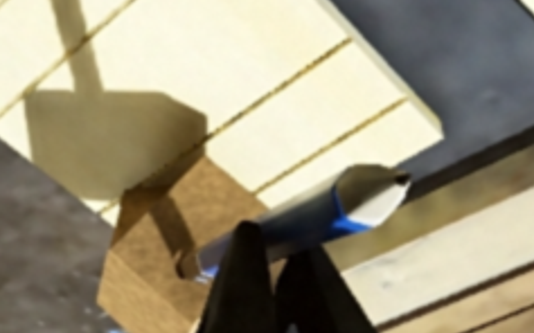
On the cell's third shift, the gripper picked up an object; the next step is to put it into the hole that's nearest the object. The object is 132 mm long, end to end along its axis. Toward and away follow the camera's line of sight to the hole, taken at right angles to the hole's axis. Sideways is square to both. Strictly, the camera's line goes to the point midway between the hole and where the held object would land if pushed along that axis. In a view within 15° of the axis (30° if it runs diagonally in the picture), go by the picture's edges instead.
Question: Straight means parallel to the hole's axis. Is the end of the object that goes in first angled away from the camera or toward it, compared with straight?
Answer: away

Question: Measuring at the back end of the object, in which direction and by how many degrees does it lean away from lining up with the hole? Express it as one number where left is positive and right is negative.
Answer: -7°

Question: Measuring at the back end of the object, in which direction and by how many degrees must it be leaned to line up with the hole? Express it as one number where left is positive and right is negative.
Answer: +7°

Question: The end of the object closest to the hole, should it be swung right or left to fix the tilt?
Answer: It should be swung right.

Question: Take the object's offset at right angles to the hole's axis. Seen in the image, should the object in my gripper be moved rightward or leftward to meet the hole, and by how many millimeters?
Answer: Leftward, 1.7 mm

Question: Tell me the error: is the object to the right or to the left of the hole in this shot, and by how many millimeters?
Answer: To the right, 1.7 millimeters

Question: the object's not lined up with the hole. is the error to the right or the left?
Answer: to the right
